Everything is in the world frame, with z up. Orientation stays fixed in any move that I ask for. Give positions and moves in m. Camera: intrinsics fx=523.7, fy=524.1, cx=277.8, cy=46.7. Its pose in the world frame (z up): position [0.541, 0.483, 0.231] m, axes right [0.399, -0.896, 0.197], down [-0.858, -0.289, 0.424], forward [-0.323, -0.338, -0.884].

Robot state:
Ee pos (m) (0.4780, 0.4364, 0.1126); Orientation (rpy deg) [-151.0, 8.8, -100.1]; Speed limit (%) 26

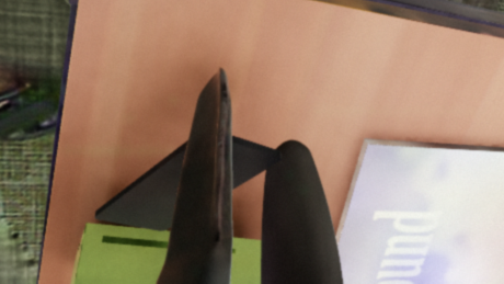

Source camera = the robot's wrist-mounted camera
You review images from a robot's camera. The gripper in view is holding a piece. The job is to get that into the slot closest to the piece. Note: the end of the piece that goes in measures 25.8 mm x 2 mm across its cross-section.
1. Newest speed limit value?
26%

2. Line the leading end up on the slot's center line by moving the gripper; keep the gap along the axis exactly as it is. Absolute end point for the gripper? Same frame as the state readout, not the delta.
(0.4817, 0.4290, 0.1063)

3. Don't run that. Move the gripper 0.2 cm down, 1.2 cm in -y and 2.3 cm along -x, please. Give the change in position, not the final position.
(-0.0230, -0.0120, -0.0020)
